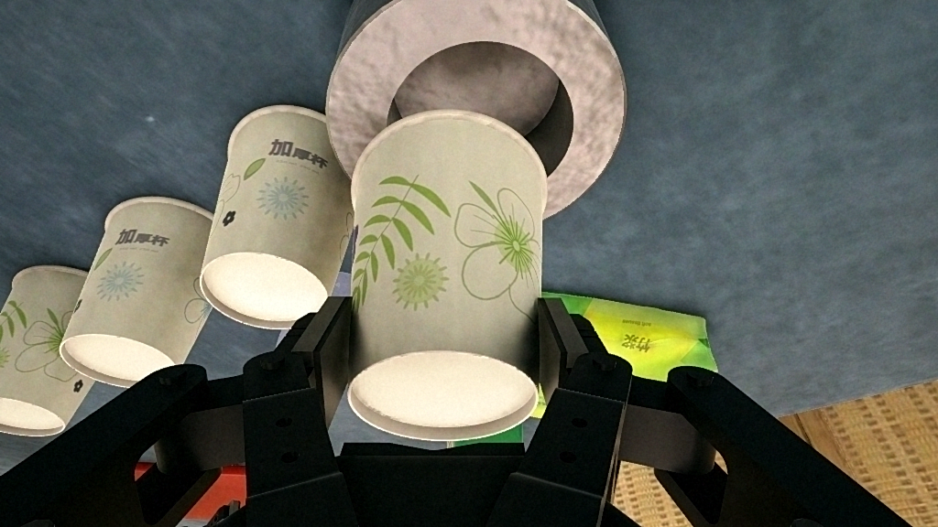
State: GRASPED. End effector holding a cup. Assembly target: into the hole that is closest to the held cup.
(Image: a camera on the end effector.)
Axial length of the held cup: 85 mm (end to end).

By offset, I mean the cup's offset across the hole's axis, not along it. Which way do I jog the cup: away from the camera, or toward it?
toward
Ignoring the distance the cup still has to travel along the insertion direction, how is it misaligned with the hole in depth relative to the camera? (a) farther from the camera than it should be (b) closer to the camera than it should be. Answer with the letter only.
a
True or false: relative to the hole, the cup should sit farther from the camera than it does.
False
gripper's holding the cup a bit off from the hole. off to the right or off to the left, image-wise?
to the left
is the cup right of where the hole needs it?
no
